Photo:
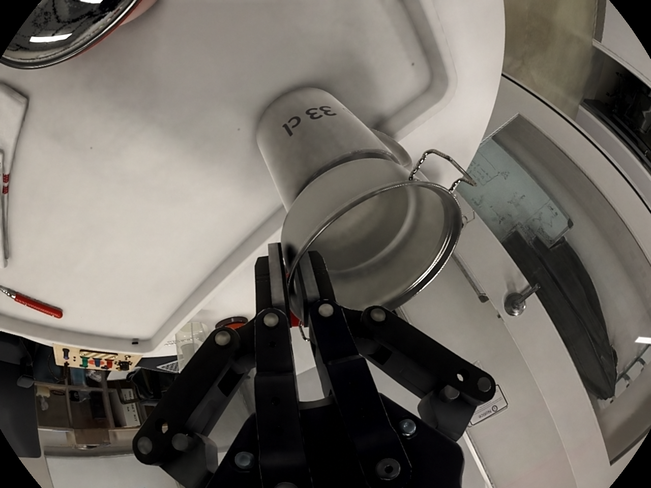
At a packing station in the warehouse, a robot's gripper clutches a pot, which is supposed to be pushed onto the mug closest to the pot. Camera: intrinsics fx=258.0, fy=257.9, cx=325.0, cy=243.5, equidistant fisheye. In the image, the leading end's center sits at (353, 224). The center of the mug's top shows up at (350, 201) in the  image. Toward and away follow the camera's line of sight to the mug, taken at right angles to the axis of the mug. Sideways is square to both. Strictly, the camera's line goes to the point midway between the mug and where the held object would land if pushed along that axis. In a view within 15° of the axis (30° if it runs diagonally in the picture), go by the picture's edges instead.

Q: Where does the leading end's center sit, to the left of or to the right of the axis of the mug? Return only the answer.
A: left
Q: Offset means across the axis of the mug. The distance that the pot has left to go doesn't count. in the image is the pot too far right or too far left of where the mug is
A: too far left
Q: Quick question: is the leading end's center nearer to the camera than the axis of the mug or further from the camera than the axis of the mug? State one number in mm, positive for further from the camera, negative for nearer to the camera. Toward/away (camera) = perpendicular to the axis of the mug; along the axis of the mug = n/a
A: -5
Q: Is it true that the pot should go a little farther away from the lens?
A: Yes
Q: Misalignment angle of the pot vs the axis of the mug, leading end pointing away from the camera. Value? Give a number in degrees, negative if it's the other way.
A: 12
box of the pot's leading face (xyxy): [282, 158, 412, 274]
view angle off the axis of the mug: 54°
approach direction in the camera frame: [-0.39, -0.77, 0.51]
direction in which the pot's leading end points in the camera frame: [-0.35, -0.65, 0.68]
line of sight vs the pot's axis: 47°
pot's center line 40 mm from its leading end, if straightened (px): (386, 281)
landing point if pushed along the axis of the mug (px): (339, 202)
